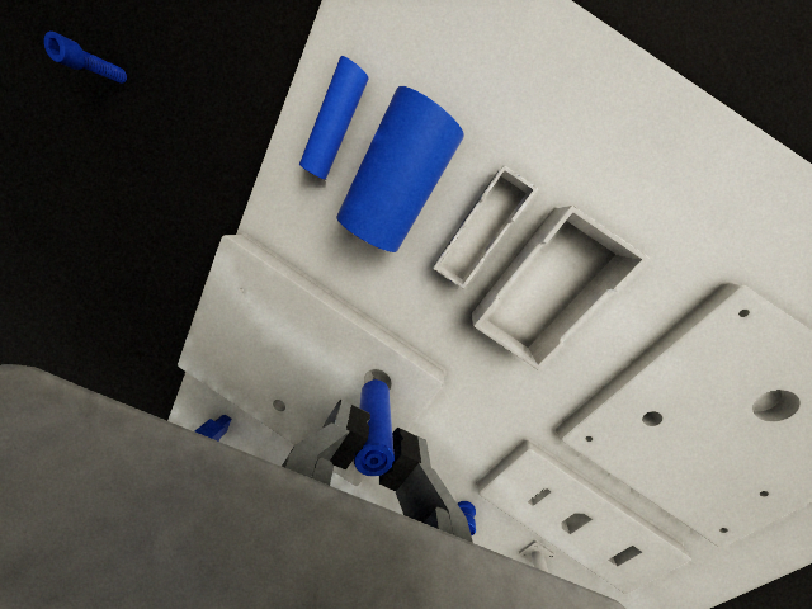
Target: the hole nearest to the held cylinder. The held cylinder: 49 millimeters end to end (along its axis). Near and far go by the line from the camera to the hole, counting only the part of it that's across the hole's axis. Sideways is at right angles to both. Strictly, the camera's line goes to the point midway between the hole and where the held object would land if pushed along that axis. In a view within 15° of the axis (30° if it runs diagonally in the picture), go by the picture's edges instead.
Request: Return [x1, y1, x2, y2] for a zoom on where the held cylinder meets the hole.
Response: [300, 360, 430, 490]
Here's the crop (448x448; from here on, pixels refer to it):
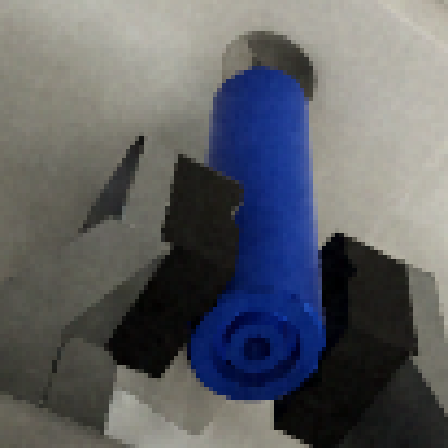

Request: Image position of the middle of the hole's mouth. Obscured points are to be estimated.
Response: [267, 76]

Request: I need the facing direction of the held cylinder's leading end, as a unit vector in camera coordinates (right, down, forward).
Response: [-0.10, -0.25, 0.96]

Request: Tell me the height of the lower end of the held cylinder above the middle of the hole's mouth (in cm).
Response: 0.48 cm

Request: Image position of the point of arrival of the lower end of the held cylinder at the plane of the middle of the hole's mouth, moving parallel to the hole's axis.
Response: [268, 93]

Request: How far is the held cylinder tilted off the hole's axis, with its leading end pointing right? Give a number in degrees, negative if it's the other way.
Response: -14.1

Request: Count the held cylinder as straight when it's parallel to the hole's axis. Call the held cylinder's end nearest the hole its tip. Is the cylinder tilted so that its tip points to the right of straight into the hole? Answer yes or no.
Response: no

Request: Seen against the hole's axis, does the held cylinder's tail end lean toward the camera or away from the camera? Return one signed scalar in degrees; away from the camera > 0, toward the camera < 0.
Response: -9.1

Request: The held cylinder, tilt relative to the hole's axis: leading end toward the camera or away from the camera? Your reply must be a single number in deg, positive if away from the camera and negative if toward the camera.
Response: 9.1

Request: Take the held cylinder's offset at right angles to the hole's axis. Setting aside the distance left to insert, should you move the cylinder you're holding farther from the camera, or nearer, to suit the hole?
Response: Nearer

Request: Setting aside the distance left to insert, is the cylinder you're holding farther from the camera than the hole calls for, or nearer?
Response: Farther
